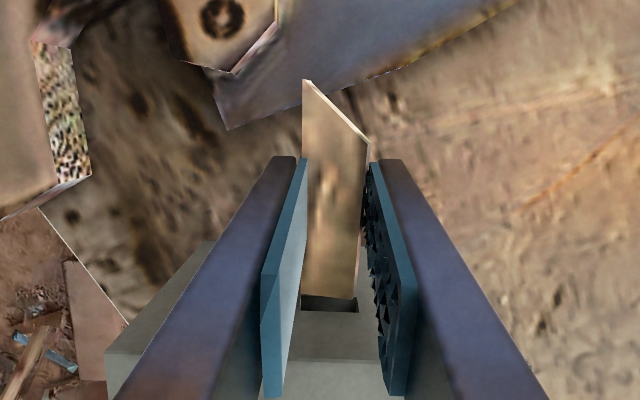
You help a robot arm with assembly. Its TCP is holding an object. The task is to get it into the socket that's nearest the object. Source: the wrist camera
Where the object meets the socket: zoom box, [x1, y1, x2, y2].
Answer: [180, 70, 450, 340]
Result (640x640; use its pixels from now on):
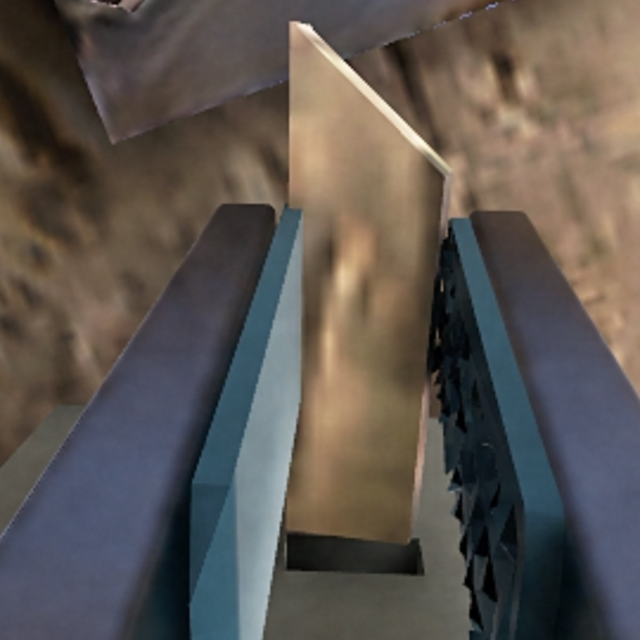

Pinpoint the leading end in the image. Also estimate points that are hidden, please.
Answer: [352, 524]

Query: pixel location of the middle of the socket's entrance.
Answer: [353, 553]

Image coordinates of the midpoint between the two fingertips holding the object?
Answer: [369, 295]

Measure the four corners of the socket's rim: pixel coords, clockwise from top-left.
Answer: [286, 533], [419, 538], [425, 575], [281, 570]

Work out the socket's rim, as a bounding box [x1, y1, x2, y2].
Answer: [281, 533, 425, 575]

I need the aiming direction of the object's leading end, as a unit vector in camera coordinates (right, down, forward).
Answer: [-0.04, 0.97, 0.24]

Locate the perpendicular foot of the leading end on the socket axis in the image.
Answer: [355, 510]

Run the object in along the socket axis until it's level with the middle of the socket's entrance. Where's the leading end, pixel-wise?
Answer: [351, 569]

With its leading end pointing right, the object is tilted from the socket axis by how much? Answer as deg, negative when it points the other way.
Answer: 0

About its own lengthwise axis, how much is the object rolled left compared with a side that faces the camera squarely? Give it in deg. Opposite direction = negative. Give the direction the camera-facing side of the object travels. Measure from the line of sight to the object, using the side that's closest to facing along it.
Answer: +11

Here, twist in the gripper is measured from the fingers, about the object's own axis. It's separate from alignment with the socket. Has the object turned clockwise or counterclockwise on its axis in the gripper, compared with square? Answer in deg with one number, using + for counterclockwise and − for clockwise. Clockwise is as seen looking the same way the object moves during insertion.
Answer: -11

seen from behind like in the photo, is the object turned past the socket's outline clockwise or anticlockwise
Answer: clockwise

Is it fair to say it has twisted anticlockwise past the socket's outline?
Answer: No

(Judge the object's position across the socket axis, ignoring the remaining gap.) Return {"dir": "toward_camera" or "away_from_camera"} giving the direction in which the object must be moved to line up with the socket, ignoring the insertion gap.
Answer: {"dir": "away_from_camera"}

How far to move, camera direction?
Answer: 3.5 mm away from the camera.
